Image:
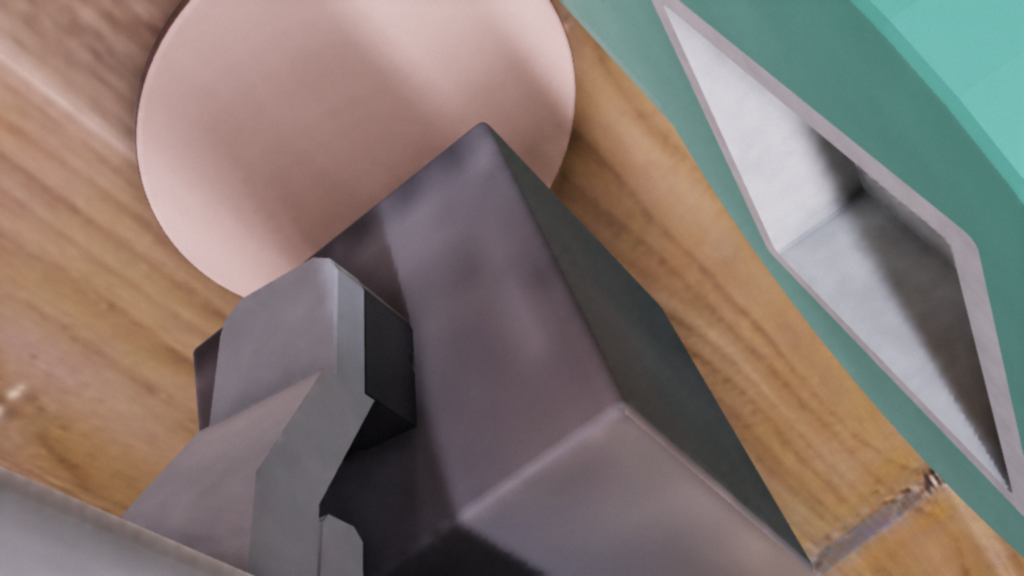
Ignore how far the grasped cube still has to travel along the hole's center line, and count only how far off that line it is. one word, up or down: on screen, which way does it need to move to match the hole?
down
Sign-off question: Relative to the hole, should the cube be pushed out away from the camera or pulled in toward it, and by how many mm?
Out away from the camera, 3.1 mm
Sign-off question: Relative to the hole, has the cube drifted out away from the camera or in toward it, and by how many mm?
In toward the camera, 3.1 mm
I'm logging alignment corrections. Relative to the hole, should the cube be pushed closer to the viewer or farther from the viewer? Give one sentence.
It should be pushed farther from the viewer.
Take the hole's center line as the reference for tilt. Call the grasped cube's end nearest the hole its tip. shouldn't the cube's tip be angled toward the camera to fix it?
no
